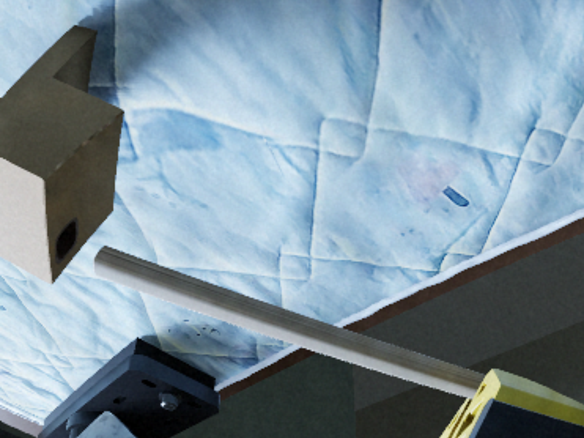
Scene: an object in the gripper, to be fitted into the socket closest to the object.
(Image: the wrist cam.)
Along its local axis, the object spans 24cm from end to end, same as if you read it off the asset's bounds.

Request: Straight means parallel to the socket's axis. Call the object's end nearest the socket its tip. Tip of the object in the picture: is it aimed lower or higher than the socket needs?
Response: lower
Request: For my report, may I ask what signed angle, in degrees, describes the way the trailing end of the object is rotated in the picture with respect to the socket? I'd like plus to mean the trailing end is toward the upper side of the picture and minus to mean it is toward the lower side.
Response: +5°
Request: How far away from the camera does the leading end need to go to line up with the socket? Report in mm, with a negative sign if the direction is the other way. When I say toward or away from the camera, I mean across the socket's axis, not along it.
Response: 4
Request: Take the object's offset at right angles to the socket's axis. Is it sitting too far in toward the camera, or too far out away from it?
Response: Too far in toward the camera
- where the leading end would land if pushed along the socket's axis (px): (60, 239)
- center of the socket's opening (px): (66, 240)
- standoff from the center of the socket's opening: 14 mm
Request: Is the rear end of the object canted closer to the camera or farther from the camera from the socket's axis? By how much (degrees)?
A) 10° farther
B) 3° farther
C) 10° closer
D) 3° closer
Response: D
